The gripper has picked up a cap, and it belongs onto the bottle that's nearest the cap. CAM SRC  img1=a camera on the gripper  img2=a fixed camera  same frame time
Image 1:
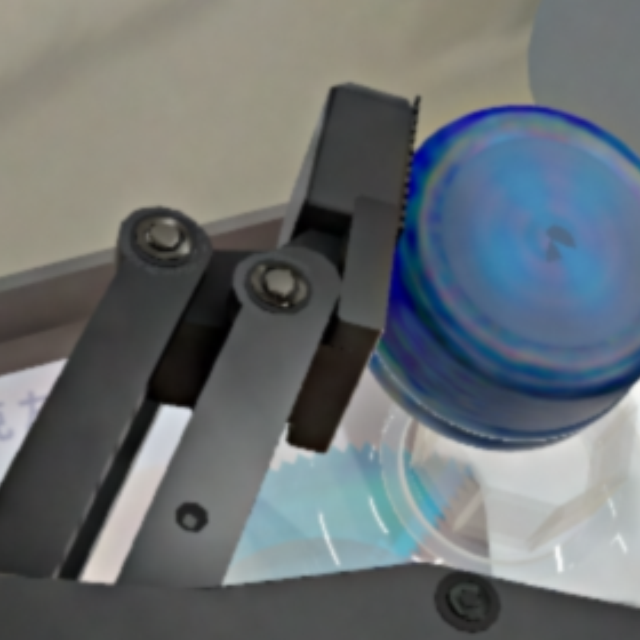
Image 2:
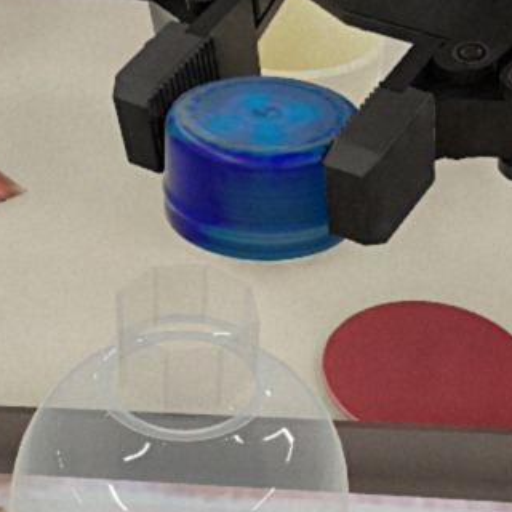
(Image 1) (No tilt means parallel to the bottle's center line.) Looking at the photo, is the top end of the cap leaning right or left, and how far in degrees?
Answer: Right, 3°

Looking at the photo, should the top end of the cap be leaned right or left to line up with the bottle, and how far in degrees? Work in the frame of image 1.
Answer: Left, 3°

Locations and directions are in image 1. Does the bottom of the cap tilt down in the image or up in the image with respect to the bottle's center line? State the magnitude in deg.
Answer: Up, 3°

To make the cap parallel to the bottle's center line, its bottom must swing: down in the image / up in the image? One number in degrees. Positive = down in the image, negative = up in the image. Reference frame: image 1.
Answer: 3

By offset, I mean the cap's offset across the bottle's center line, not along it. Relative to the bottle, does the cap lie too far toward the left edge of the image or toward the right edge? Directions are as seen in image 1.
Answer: It lies too far toward the left edge.

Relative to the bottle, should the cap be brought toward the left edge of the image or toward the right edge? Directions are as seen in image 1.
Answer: It should be brought toward the right edge.
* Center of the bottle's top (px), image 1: (539, 414)
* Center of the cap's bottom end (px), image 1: (492, 309)
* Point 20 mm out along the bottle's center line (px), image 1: (594, 343)
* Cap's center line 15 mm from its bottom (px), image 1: (543, 248)
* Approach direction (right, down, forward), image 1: [-0.30, 0.48, 0.82]
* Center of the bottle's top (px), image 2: (186, 307)
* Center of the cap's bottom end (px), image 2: (262, 209)
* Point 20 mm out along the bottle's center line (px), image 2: (189, 213)
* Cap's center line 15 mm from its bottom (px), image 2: (265, 125)
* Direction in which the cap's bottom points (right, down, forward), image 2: [-0.04, 0.87, 0.49]
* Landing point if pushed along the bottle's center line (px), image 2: (254, 330)
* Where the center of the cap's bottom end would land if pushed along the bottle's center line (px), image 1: (434, 405)

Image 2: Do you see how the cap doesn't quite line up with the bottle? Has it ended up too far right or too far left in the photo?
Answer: It's ended up too far right.

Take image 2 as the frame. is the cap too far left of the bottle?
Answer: no
